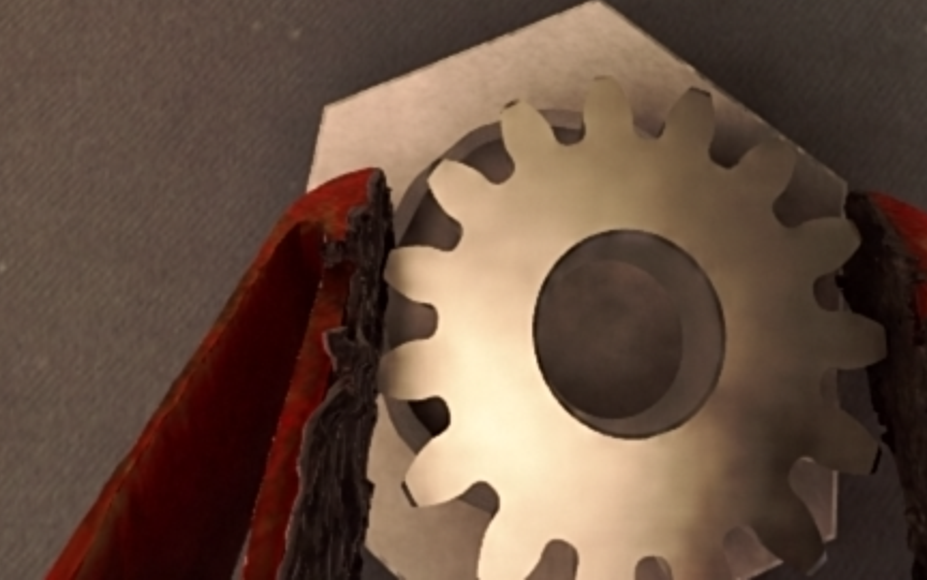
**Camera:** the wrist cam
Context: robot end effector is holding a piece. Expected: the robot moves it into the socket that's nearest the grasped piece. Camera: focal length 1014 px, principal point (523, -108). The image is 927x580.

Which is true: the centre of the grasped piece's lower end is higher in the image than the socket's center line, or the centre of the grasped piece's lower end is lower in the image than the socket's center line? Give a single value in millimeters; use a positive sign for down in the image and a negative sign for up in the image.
3

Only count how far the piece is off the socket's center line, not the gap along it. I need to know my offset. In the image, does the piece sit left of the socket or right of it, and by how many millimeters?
Right of it, 5 mm

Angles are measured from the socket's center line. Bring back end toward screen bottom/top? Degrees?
Toward screen bottom, 4°

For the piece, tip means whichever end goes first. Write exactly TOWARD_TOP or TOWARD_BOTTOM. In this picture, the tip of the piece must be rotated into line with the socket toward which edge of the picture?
TOWARD_TOP

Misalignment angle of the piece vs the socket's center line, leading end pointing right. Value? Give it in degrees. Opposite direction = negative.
0

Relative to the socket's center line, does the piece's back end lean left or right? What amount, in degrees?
0°

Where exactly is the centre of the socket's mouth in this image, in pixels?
(561, 306)

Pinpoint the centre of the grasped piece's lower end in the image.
(610, 337)

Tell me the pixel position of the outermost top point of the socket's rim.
(558, 108)

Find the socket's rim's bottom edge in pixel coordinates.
(564, 533)

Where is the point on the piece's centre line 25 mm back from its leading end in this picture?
(628, 330)

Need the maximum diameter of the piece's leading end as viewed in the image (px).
447 px

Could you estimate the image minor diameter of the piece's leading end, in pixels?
403 px

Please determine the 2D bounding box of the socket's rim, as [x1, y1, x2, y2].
[368, 108, 755, 529]

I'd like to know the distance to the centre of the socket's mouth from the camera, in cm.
12.3 cm

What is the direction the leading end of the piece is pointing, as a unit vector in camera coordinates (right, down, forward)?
[0.02, 0.42, 0.91]

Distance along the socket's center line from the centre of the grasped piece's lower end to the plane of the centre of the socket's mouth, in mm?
Can't tell exactly when looking along the axis: about 0 to 10 mm. A look from the side would help.

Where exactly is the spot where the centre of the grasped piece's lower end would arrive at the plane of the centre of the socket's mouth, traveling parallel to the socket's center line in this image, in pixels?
(606, 334)

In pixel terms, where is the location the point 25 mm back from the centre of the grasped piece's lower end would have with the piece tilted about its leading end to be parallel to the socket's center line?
(628, 354)

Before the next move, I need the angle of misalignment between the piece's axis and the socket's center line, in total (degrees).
4°
